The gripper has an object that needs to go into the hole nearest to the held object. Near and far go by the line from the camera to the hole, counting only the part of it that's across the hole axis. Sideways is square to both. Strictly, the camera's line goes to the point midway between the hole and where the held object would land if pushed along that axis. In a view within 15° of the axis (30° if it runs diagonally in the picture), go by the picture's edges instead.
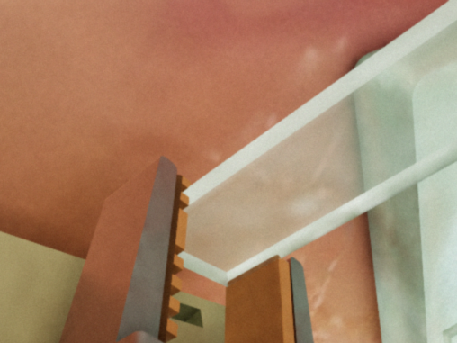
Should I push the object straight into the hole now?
Not yet. Swing the object's rear end 9° toward the top of the picture, pivoting on its leading end. Move the object 2.1 mm toward the bottom of the picture and 1.7 mm further from the camera. Then guide it straight in.
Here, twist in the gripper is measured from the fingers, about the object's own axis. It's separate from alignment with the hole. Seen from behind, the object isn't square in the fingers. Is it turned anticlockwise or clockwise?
anticlockwise
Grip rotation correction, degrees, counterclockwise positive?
-11°
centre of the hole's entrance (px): (151, 302)
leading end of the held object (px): (183, 259)
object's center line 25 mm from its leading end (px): (283, 195)
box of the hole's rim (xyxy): [96, 276, 203, 327]
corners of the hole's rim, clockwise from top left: (96, 276), (200, 309), (203, 327), (97, 295)
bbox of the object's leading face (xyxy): [132, 227, 228, 287]
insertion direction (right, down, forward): [-0.57, 0.60, 0.56]
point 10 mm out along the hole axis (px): (179, 277)
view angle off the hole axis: 49°
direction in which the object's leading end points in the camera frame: [-0.68, 0.48, 0.56]
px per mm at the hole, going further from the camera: 3.1
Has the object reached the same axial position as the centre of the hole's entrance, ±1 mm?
no
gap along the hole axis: 15.2 mm
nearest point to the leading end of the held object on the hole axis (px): (194, 263)
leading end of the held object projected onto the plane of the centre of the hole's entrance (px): (141, 299)
